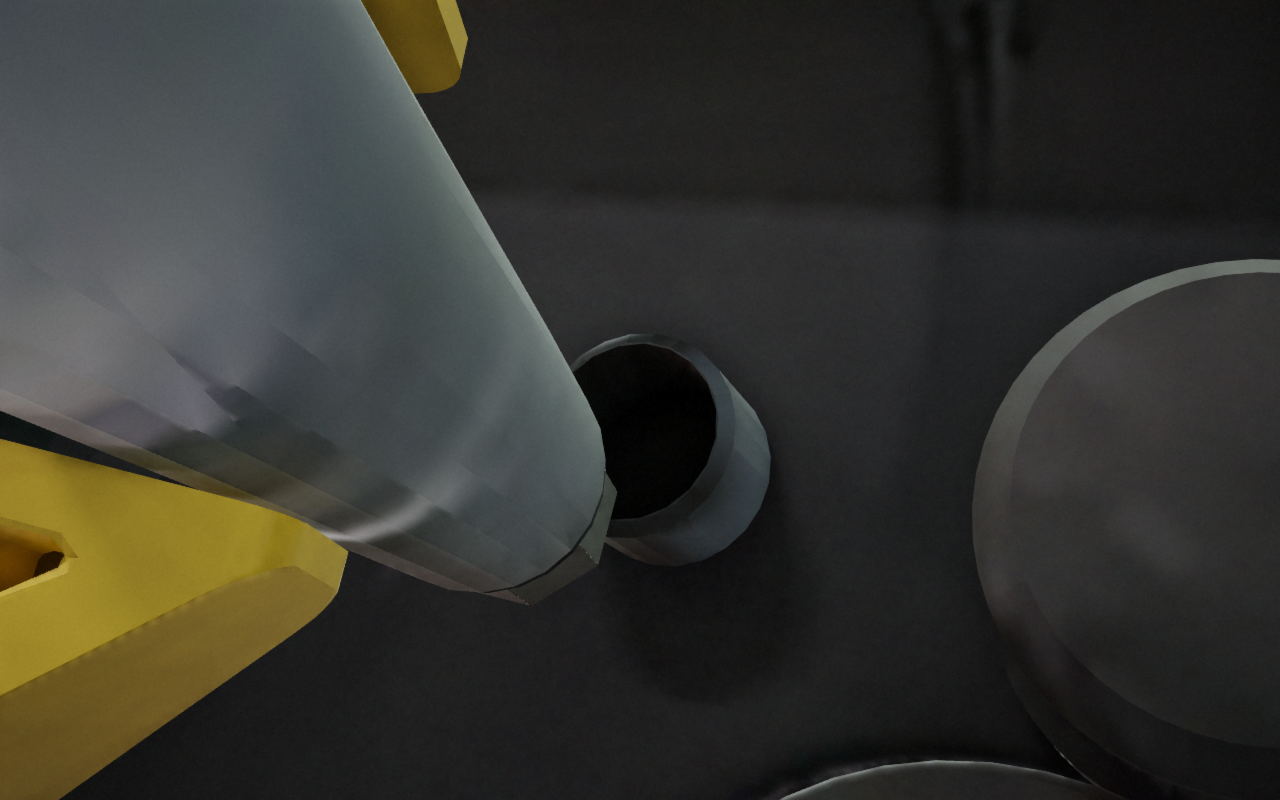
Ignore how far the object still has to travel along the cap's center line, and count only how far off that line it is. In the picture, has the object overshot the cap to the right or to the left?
It has overshot to the left.
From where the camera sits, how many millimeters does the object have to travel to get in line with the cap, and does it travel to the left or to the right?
5.1 mm, to the right
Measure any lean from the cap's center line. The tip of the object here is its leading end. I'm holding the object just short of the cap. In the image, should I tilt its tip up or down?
Down
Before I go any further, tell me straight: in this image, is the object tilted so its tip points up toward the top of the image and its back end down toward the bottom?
Yes
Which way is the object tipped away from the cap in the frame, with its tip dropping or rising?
rising
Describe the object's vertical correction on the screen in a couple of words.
Move it up
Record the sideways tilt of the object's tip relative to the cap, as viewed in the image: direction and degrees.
Left, 13°
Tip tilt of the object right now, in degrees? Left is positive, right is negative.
+13°
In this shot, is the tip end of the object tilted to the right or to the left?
It's tilted to the left.
